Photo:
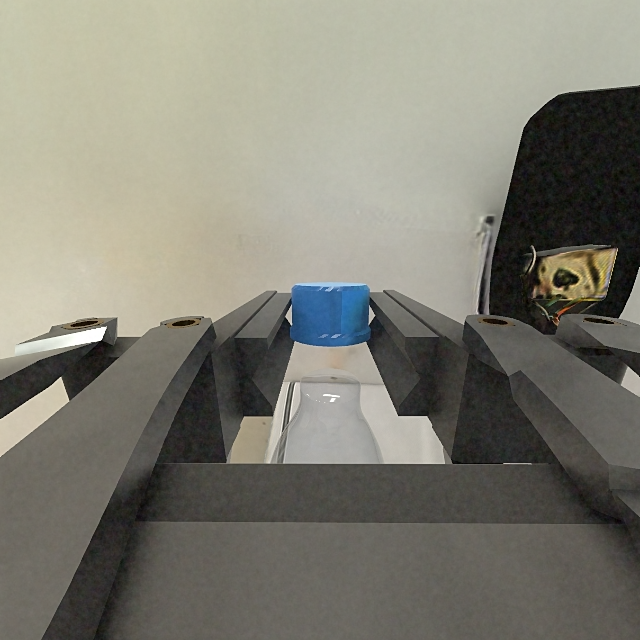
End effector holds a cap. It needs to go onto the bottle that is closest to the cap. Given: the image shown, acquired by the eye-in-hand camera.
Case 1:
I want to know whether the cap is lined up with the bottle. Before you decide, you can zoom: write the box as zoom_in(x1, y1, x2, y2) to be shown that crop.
zoom_in(230, 240, 450, 460)
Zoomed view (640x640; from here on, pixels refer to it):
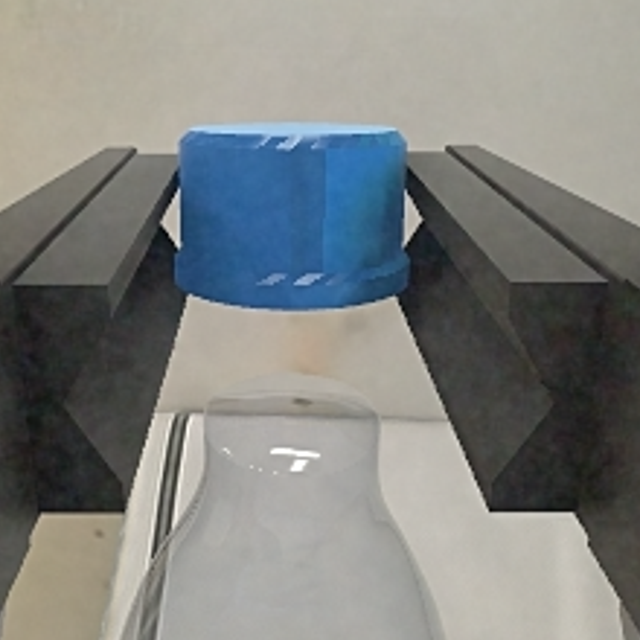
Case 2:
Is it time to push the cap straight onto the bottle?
No. Tilt the cap's top 7 degrees toward the viewer, pivoting on its lower end. Shift the cap 3 mm toward the viewer. Then guide it straight on.
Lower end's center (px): (291, 276)
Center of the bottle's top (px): (291, 416)
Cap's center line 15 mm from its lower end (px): (291, 171)
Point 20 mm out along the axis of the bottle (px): (294, 290)
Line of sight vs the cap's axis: 75 degrees
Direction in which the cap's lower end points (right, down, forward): [0.00, 0.98, 0.20]
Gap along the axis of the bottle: 21 mm
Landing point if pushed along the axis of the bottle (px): (288, 405)
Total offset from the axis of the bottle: 3 mm
